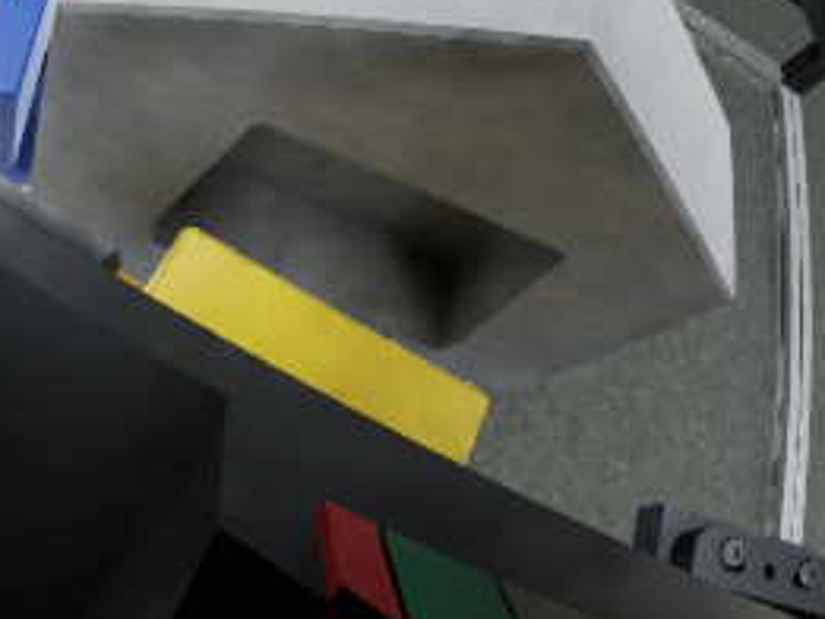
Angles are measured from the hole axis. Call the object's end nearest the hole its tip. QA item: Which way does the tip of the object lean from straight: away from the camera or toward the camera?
The tip leans 3° toward the camera.

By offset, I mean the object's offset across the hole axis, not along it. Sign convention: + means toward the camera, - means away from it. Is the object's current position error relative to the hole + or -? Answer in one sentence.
The error is -.

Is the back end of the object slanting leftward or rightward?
It slants leftward.

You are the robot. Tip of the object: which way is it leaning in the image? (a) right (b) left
a

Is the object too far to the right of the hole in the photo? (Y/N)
N
